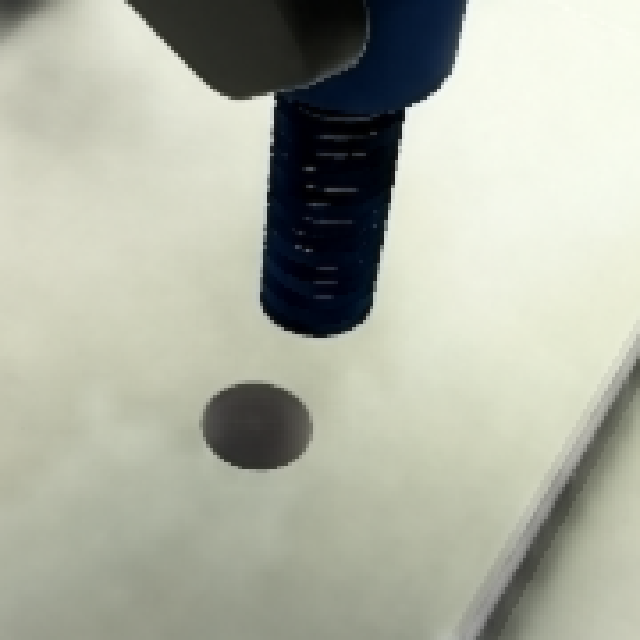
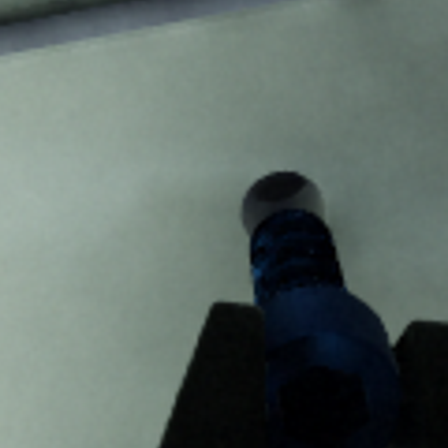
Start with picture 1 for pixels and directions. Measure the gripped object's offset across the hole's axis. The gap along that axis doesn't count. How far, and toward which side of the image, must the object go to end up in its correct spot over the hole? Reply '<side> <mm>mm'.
left 3mm

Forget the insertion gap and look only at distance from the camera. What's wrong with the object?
Too close to the camera.

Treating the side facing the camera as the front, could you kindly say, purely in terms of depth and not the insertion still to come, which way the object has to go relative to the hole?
Toward the back
